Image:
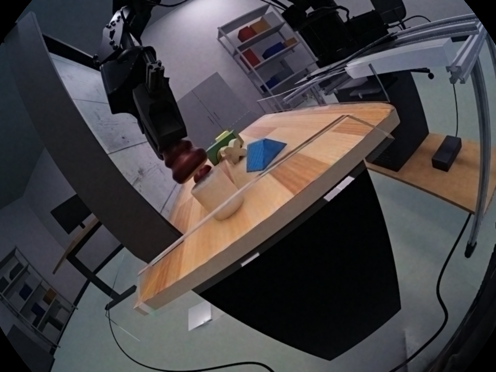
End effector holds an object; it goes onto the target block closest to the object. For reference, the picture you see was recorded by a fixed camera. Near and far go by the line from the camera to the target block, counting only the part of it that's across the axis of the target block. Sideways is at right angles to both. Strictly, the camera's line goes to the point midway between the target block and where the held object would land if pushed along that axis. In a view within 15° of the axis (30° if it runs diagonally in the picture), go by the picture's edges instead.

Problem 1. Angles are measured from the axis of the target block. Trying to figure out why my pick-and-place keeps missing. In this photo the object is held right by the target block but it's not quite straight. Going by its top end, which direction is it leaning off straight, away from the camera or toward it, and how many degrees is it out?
Away from the camera, 13°
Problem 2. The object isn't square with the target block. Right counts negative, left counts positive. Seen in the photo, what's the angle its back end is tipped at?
4°
